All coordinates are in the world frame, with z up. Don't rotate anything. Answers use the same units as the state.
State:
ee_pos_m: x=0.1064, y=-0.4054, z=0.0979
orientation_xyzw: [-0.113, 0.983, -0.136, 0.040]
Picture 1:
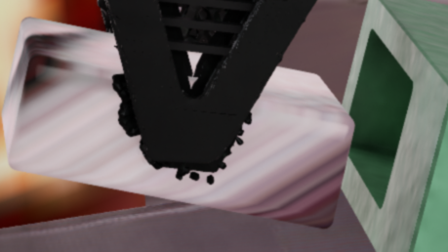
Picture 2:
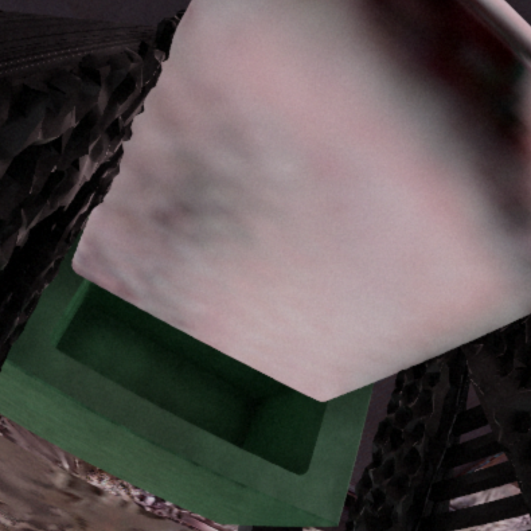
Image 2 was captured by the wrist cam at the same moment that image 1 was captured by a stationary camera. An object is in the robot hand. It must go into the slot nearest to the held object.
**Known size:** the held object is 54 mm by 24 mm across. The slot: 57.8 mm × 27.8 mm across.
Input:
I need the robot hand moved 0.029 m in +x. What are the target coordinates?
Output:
x=0.1354, y=-0.4054, z=0.0979
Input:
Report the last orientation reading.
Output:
[-0.113, 0.983, -0.136, 0.040]
